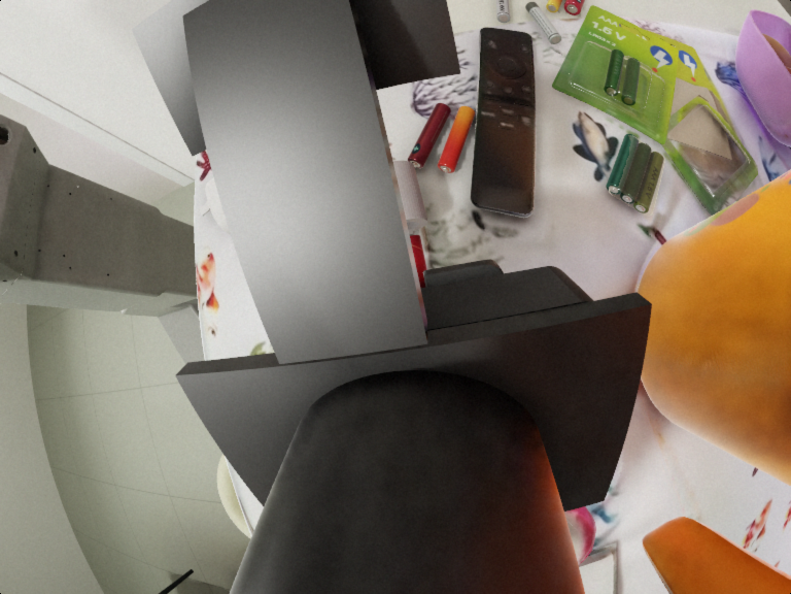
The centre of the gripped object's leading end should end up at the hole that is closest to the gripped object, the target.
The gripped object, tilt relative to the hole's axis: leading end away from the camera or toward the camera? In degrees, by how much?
Toward, 9 deg
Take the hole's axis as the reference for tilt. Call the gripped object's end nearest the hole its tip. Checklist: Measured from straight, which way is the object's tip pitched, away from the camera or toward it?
The tip is pitched 9° toward the camera.
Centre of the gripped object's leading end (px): (409, 234)
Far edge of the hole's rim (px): (408, 229)
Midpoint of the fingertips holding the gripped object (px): (421, 295)
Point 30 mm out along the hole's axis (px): (420, 285)
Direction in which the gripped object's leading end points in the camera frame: [-0.20, -0.98, -0.05]
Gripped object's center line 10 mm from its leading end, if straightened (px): (413, 254)
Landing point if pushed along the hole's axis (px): (407, 226)
